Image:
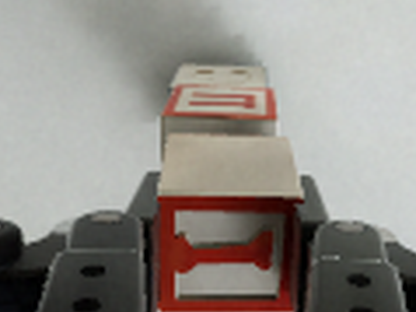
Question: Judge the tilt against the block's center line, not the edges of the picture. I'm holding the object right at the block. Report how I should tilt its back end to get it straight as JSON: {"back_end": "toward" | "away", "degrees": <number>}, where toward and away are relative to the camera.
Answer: {"back_end": "toward", "degrees": 5.1}

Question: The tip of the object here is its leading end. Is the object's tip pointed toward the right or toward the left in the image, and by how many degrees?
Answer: Toward the left, 3.7°

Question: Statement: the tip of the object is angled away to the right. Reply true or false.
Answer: false

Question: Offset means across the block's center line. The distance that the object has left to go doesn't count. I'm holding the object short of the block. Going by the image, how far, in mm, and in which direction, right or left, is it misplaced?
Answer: 2.8 mm, right

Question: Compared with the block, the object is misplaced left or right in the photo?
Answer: Right

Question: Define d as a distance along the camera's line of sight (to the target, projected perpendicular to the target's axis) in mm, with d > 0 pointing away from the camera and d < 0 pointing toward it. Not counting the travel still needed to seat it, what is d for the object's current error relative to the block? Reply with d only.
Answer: 2.1
